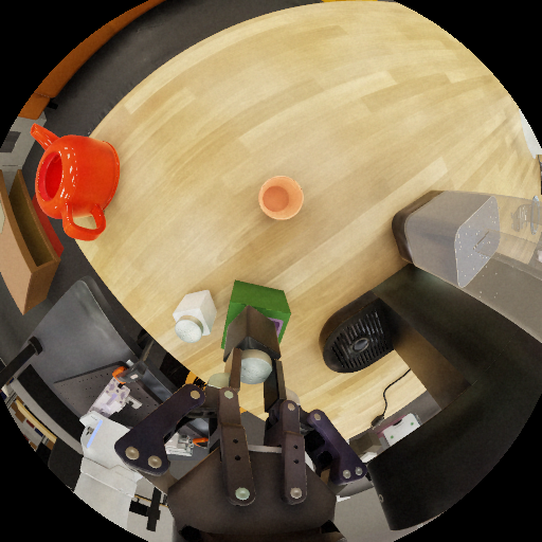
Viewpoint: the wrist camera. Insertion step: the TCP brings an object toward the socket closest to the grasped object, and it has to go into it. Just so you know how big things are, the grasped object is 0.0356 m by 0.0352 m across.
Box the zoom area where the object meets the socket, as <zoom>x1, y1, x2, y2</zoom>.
<zoom>190, 270, 340, 420</zoom>
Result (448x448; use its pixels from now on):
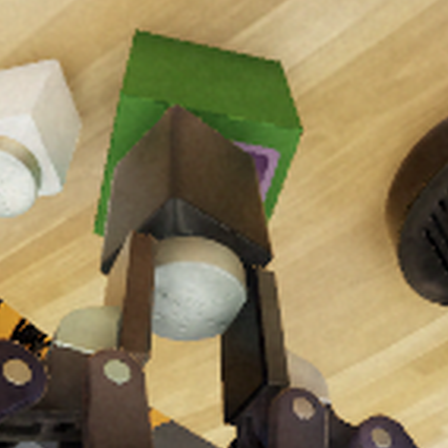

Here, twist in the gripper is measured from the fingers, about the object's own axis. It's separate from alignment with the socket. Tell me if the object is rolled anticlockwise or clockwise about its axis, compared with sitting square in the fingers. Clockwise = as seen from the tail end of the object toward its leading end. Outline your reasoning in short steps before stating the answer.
Across its leading end, its midline runs from [141, 135] to [223, 189]
Square in the fingers, that would run from [134, 146] to [231, 179]
So it's rolled about 17° clockwise
So: Clockwise

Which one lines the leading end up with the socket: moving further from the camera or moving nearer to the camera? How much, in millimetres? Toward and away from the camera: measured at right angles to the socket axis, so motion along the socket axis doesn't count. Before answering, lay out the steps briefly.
Leading end at [183, 163], socket at [201, 190]
Gap along the axis ≈ 5.1 mm
Pushed straight in, it lands at [183, 155]
Its miss has a component of 35.2 px nearer to the camera
Scale that way ≈ 2.31 px/mm
Offset = 35.2 / 2.31 = 15.2 mm
So: 15.2 mm further

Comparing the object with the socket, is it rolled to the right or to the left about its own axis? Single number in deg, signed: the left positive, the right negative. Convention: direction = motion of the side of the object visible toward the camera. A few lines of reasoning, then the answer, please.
Across its leading end, its midline runs from [141, 135] to [223, 189]
Matched to the socket, that would run from [131, 153] to [234, 172]
So it's rolled about 26° to the right
So: -26

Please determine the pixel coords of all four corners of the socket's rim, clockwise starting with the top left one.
[157, 133], [271, 155], [241, 240], [135, 222]

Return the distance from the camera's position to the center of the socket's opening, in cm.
22.2 cm

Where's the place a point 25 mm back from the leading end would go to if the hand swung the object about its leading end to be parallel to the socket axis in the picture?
[183, 209]
